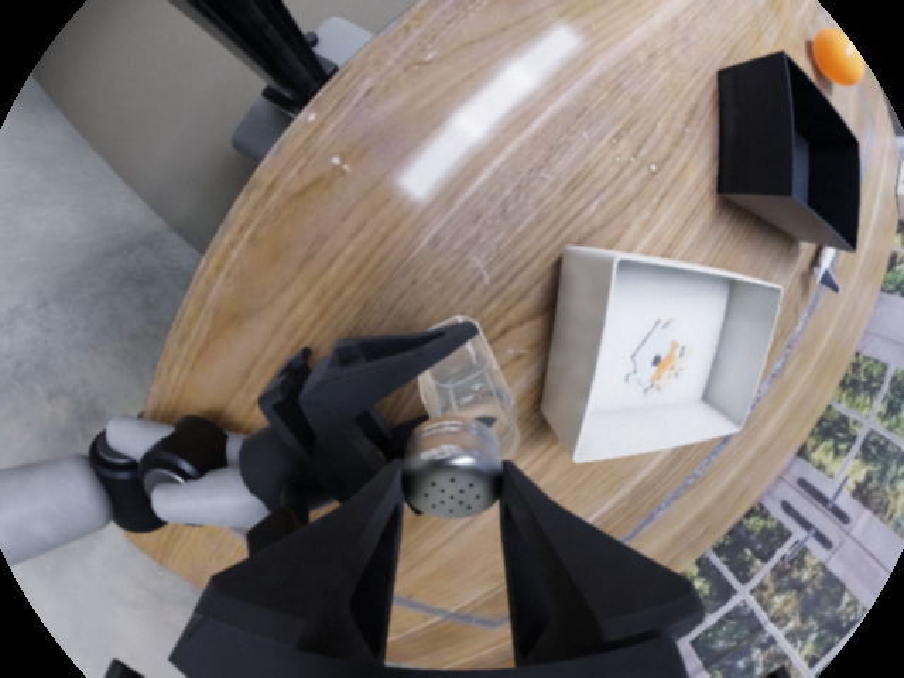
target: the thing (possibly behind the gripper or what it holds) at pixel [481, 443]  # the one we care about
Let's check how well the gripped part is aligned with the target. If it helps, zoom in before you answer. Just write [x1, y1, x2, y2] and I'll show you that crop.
[360, 300, 630, 570]
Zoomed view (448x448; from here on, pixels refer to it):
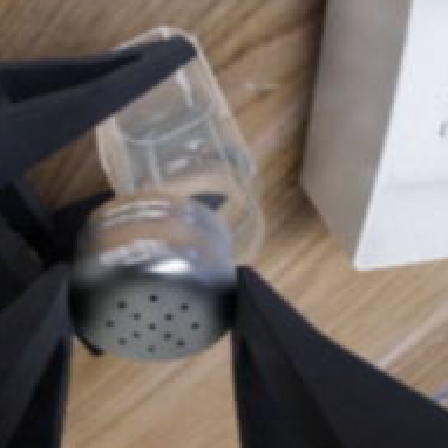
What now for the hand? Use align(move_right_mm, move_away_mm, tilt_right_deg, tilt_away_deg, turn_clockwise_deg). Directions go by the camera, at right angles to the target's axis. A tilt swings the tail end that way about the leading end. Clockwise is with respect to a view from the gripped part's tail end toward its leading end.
align(10.9, 4.2, 8, -5, 0)
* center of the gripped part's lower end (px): [154, 250]
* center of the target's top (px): [201, 238]
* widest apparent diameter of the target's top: 131 px
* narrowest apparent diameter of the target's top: 101 px
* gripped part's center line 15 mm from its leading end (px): [153, 302]
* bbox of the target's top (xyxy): [137, 183, 265, 286]
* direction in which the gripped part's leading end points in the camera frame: [0.01, -0.43, 0.90]
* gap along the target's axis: 5.6 mm
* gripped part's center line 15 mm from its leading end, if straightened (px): [162, 296]
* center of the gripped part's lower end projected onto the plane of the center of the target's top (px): [151, 235]
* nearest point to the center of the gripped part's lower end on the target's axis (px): [206, 253]
